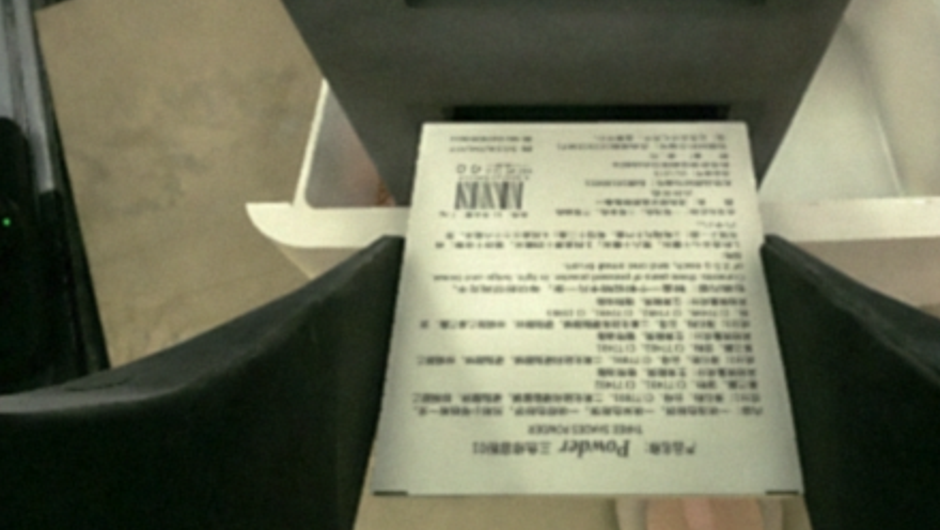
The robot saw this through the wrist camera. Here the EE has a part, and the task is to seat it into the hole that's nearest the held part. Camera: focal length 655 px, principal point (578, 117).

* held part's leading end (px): (584, 137)
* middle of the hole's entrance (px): (585, 121)
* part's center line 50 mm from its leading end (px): (585, 345)
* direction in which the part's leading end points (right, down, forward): [0.00, -0.85, 0.53]
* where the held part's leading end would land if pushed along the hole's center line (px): (584, 90)
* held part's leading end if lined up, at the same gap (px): (585, 166)

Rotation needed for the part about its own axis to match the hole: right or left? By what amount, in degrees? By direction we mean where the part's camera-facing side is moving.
0°

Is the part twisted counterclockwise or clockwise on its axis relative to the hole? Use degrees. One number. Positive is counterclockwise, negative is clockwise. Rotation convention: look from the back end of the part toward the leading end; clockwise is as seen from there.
0

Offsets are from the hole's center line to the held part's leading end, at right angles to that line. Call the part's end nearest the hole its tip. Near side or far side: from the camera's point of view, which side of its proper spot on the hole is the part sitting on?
Near side

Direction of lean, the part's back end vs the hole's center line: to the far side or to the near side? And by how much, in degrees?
far side, 1°
